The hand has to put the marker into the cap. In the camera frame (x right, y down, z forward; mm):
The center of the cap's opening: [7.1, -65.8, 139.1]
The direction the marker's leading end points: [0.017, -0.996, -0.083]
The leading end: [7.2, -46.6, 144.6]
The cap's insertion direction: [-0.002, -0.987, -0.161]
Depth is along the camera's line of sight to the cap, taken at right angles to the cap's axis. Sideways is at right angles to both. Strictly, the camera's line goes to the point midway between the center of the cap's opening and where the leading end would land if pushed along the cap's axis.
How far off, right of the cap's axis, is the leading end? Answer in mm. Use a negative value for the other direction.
0.0

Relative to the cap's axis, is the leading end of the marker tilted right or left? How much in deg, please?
0.8 degrees right

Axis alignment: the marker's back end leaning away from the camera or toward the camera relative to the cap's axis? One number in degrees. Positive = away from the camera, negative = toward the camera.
-4.5

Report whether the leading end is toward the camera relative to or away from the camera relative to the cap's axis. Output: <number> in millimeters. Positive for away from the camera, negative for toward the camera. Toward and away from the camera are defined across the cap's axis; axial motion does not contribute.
2.4
